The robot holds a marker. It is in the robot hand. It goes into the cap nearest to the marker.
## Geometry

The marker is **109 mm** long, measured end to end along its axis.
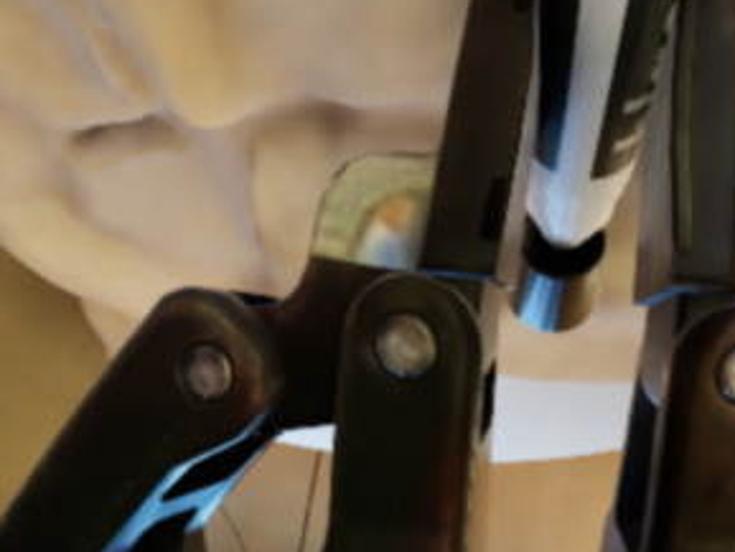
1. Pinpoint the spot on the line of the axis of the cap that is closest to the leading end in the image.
(562, 237)
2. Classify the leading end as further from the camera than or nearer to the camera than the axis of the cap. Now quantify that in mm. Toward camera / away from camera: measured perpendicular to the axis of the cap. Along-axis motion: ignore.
further, 1.9 mm
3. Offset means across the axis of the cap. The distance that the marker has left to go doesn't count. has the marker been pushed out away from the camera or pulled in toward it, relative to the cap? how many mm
pushed out away from the camera, 1.9 mm
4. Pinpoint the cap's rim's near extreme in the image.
(555, 275)
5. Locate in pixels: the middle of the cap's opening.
(562, 238)
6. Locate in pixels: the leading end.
(564, 228)
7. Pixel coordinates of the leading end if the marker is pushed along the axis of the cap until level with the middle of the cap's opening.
(564, 229)
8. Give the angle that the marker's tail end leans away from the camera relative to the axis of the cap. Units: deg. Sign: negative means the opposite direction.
-1
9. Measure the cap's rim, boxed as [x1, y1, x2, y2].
[521, 203, 603, 275]
